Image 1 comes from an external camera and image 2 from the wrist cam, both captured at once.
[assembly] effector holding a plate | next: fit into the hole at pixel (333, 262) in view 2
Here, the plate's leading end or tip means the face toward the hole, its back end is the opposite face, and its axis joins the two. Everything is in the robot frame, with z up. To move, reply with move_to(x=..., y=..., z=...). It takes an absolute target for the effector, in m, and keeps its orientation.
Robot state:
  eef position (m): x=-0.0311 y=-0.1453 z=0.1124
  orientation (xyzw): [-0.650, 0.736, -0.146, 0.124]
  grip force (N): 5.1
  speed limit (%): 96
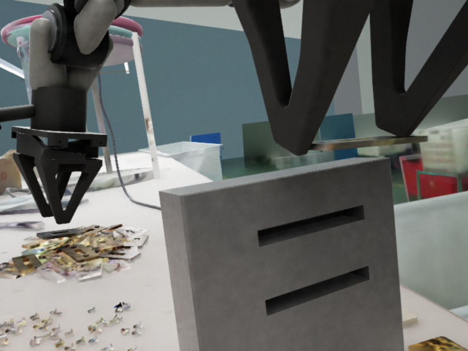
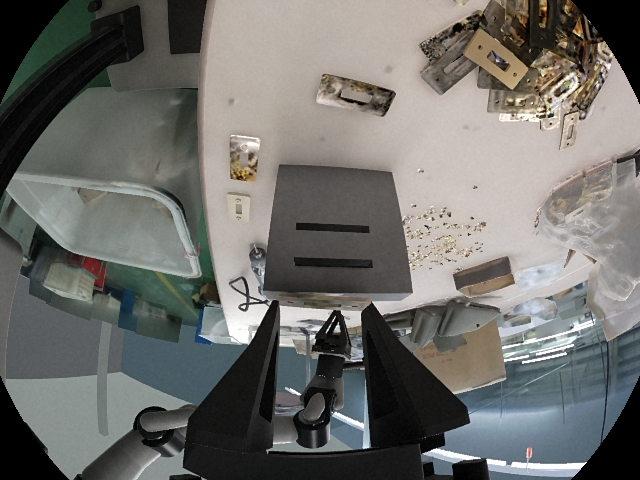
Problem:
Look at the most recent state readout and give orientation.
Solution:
[-0.650, 0.736, -0.146, 0.124]

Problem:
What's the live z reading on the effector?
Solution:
0.1124 m
